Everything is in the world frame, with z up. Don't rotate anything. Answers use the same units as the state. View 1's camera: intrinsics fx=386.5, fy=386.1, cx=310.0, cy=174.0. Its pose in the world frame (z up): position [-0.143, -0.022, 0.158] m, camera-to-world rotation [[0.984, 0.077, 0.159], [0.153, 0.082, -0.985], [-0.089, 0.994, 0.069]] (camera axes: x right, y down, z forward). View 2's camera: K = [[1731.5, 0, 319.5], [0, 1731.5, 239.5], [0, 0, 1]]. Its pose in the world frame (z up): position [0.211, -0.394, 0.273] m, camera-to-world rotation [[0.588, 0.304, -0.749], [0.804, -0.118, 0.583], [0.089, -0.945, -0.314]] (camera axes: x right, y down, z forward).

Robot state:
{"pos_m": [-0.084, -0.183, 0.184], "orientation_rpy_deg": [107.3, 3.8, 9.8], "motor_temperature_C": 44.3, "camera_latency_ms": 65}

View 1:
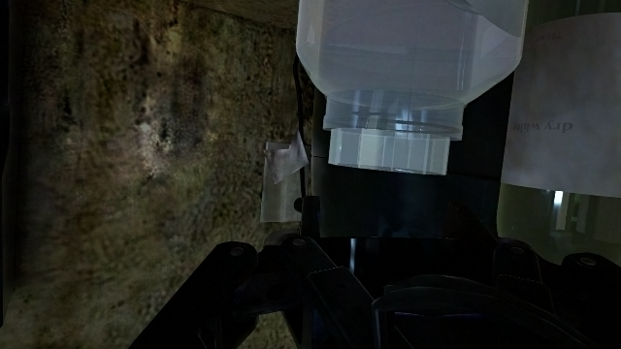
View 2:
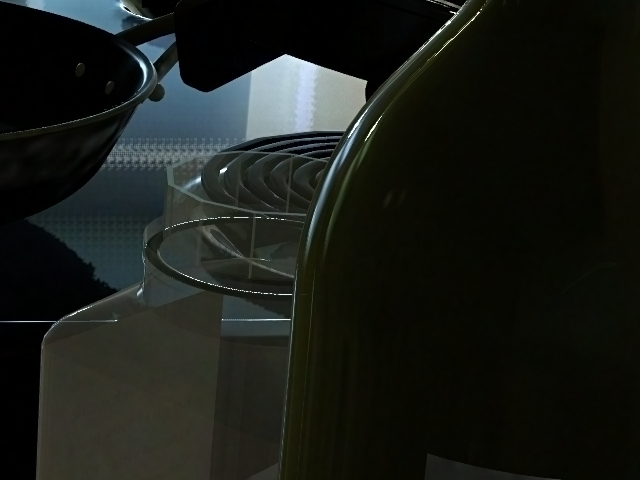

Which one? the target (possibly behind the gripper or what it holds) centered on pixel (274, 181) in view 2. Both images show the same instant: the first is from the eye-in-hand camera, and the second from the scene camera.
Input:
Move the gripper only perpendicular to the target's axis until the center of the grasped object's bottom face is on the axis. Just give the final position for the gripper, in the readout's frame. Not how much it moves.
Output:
[-0.083, -0.197, 0.184]
